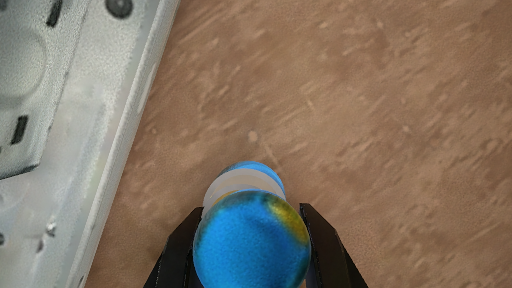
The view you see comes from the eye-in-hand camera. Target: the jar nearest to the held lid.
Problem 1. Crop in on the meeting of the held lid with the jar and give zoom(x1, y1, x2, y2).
zoom(160, 88, 360, 288)
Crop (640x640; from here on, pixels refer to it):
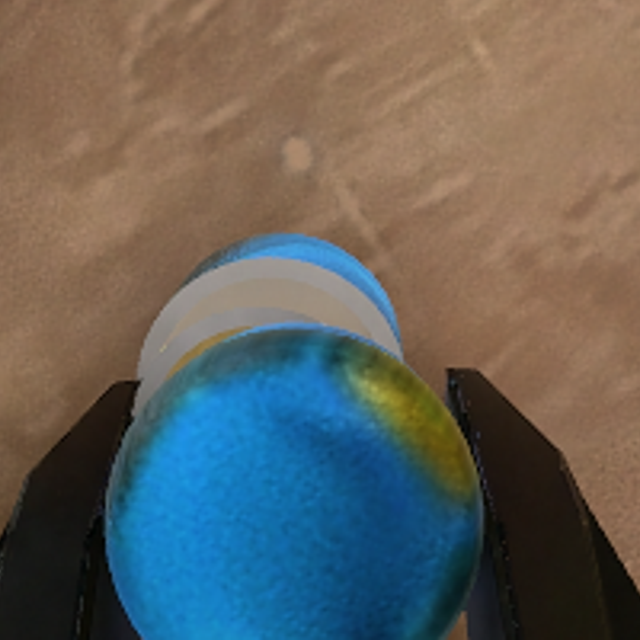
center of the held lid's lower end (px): x=296, y=488
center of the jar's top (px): x=260, y=434
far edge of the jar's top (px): x=237, y=559
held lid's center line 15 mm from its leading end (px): x=294, y=517
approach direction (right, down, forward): [0.04, -0.10, 0.99]
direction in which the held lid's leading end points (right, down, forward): [0.01, 0.07, 1.00]
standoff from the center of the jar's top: 4 mm
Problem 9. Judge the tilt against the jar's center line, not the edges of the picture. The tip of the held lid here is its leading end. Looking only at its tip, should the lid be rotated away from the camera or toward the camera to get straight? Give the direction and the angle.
Toward the camera, 10°
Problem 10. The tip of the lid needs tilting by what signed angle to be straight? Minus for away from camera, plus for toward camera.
+10°
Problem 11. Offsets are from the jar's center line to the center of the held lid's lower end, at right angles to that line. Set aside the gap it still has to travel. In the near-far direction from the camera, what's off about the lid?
It's too far from the camera.
